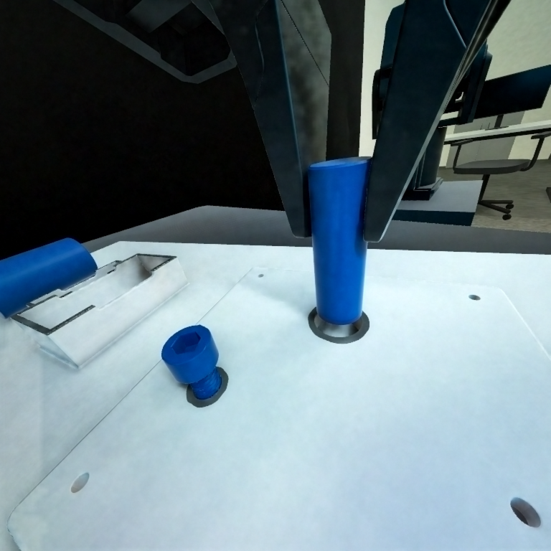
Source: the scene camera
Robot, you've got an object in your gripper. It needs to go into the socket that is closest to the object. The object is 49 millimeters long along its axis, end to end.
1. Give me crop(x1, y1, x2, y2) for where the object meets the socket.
crop(220, 140, 450, 370)
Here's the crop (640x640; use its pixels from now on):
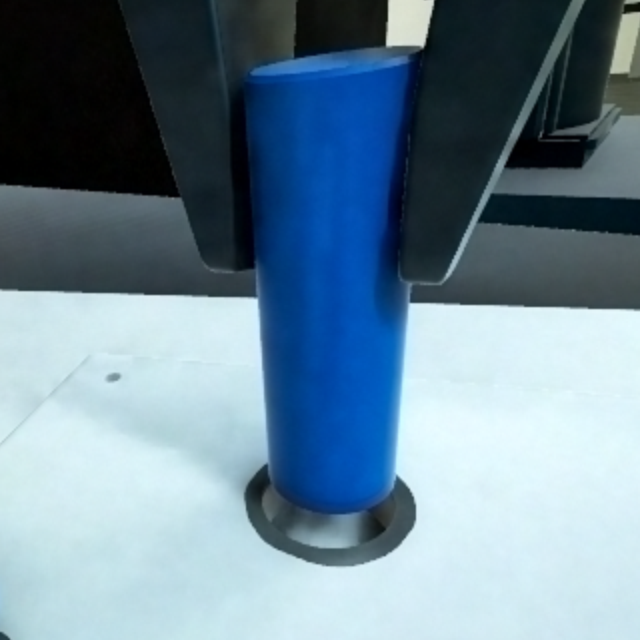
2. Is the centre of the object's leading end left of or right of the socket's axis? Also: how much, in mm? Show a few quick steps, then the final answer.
Bottom at (330, 473), socket at (326, 499)
Gap along the axis ≈ 3.0 mm
Pushed straight in, it lands at (330, 490)
Its miss has a component of 3.8 px right
Scale that way ≈ 7.73 px/mm
Offset = 3.8 / 7.73 = 0.5 mm
Answer: 0.5 mm right
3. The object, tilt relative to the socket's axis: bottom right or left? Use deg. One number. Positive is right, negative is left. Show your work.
Bottom at (330, 473)
30 mm back along its center line: (330, 262)
If it were straight, that would be at (329, 261)
The difference has a component of 1.3 px right
At about 9.74 px/mm, that's 1.3 / 9.74 = 0.1 mm
Its upper end leans asin(0.1 / 30) = 0° that way
Answer: 0
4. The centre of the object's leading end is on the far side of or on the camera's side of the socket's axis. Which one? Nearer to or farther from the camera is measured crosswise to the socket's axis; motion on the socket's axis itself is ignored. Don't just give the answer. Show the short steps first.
Bottom at (330, 473), socket at (326, 499)
Gap along the axis ≈ 3.0 mm
Pushed straight in, it lands at (330, 490)
Its miss has a component of 8.8 px away from the camera
Scale that way ≈ 5.13 px/mm
Offset = 8.8 / 5.13 = 1.7 mm
Answer: Far side
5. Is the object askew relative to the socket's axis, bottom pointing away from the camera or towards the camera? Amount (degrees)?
0°
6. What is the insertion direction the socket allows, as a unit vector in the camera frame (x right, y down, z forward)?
[0.16, 0.85, 0.51]
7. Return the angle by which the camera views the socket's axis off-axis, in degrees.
47
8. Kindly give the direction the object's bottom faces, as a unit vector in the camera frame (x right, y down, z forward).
[0.15, 0.84, 0.51]
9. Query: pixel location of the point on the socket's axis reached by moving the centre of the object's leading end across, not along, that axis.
(326, 482)
